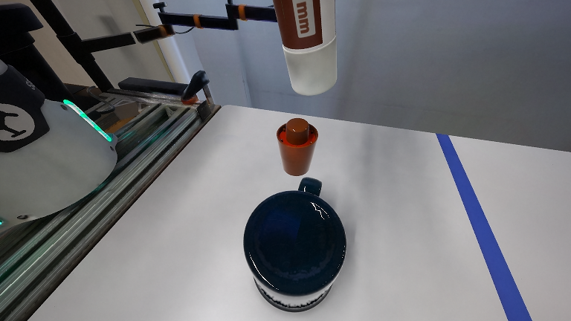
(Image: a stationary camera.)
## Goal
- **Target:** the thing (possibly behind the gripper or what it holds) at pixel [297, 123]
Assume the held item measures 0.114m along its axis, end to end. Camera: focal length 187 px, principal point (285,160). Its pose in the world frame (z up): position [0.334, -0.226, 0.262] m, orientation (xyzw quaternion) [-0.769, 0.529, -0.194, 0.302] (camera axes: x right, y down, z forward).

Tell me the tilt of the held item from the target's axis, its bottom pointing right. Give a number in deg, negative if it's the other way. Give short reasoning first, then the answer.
Bottom at (313,81)
20 mm back along its center line: (306,24)
If it were straight, that would be at (319,19)
The difference has a component of 12.5 px left
At about 3.2 px/mm, that's 12.5 / 3.2 = 3.9 mm
Its rear end leans asin(3.9 / 20) = 11° that way, so its bottom points right
Answer: 11
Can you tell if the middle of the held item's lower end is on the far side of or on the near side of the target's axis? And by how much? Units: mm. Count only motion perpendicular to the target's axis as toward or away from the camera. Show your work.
Bottom at (313,81), target at (297,123)
Gap along the axis ≈ 15.4 mm
Pushed straight on, it lands at (310,114)
Its miss has a component of 9.9 px to the far side
Scale that way ≈ 1.33 px/mm
Offset = 9.9 / 1.33 = 7.4 mm
Answer: far side, 7.4 mm
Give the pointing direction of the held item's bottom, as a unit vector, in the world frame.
[0.19, -0.15, -0.97]
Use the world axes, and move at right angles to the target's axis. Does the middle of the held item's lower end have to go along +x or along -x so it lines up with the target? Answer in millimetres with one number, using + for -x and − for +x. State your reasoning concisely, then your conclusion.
Move right ≈ -5.6 mm, along [0.27, -0.96, 0.00]
Move to the far side ≈ -7.5 mm, along [0.96, 0.27, 0.00]
x: -5.6 × 0.27 + -7.5 × 0.96 = -8.7 mm
Answer: 8.7
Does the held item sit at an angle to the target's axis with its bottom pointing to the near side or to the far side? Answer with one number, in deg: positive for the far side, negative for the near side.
9
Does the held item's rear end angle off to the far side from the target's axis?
no
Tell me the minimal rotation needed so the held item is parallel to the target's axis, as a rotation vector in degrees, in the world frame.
[9, 11, 0]
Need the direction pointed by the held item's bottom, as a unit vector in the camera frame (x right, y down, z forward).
[0.23, 0.55, 0.80]
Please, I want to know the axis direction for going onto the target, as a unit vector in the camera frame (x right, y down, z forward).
[0.02, 0.67, 0.74]
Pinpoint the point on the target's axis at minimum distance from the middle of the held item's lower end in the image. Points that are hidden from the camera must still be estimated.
(298,90)
